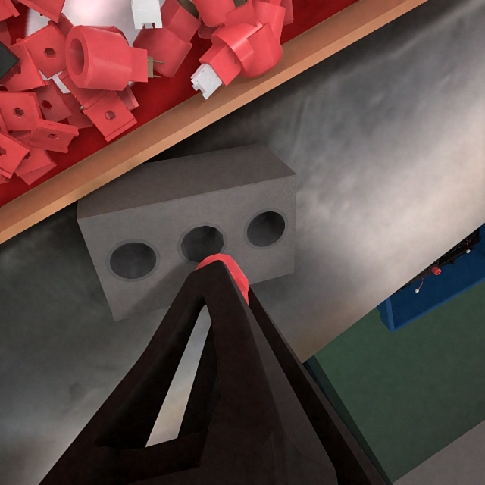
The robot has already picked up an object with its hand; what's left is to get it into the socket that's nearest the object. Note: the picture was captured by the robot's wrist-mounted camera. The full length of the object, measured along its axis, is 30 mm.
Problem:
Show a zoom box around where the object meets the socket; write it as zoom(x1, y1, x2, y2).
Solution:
zoom(160, 190, 280, 310)
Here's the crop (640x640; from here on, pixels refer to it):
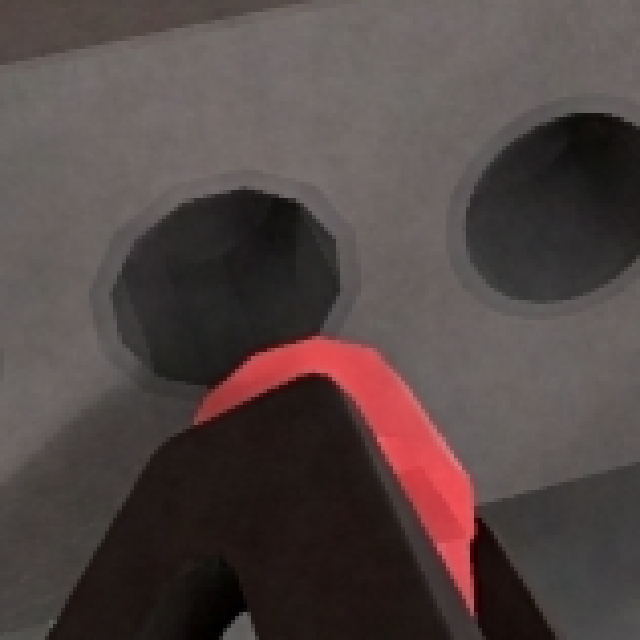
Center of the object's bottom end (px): [295, 435]
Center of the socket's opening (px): [228, 291]
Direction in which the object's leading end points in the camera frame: [-0.38, -0.48, 0.79]
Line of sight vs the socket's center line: 36°

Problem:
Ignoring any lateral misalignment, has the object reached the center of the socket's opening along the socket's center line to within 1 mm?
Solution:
No
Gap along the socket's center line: 14 mm
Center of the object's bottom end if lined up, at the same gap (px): [275, 397]
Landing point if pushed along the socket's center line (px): [248, 327]

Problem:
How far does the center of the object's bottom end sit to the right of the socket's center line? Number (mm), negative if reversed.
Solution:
0

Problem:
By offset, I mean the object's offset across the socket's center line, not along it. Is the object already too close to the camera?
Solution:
No
